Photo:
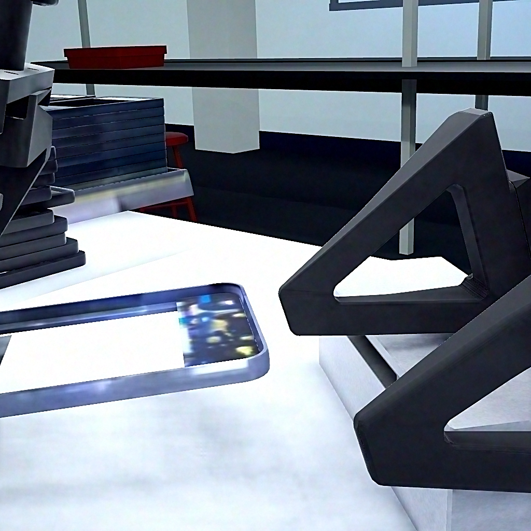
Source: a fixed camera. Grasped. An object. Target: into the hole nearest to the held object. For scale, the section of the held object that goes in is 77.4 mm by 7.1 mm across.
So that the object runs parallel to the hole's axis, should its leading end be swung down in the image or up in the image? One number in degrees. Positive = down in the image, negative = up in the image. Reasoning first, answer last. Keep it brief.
Leading end at (256, 322)
50 mm back along its center line: (106, 343)
If it were straight, that would be at (105, 336)
The difference has a component of 7.3 px down in the image
At about 3.05 px/mm, that's 7.3 / 3.05 = 2.4 mm
Its back end leans asin(2.4 / 50) = 3° that way, so its leading end points up in the image
Answer: 3
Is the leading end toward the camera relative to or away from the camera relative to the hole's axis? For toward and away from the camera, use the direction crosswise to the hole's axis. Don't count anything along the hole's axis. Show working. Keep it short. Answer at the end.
Leading end at (256, 322), hole at (357, 338)
Gap along the axis ≈ 32.3 mm
Pushed straight in, it lands at (348, 313)
Its miss has a component of 6.4 px away from the camera
Scale that way ≈ 0.76 px/mm
Offset = 6.4 / 0.76 = 8.4 mm
Answer: away
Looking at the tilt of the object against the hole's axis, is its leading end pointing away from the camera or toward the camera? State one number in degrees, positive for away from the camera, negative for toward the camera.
-2
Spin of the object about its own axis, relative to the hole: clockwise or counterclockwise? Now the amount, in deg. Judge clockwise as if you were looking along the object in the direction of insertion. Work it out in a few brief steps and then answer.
Across its leading end, its midline runs from (255, 312) to (257, 331)
Matched to the hole, that would run from (255, 312) to (257, 331)
So it's rolled about 0°
Answer: 0°
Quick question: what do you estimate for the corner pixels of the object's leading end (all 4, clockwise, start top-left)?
(242, 282), (270, 351), (272, 372), (244, 300)
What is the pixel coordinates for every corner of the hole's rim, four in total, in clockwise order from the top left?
(328, 290), (397, 375), (396, 403), (328, 311)
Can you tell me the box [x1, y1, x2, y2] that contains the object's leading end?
[242, 282, 272, 372]
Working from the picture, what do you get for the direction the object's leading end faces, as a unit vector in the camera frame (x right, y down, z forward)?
[0.98, -0.13, 0.12]
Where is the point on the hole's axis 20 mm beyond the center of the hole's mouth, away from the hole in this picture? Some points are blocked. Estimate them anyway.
(298, 344)
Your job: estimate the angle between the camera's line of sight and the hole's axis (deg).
75
